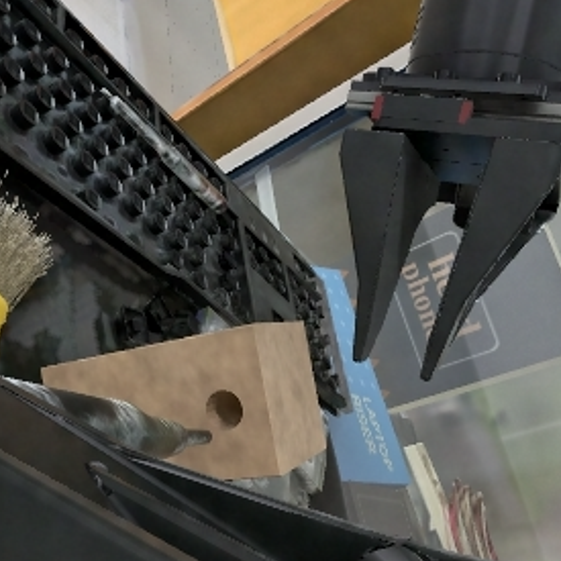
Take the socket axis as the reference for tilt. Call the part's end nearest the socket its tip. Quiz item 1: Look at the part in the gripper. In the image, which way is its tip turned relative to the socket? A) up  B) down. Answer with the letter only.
B
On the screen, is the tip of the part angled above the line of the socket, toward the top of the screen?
No
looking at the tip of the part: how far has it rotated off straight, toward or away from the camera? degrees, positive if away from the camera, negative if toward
+7°
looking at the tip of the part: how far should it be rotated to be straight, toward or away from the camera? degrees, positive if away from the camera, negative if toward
-7°
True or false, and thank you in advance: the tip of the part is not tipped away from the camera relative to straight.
False
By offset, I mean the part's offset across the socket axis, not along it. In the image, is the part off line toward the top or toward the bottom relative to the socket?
Toward the bottom
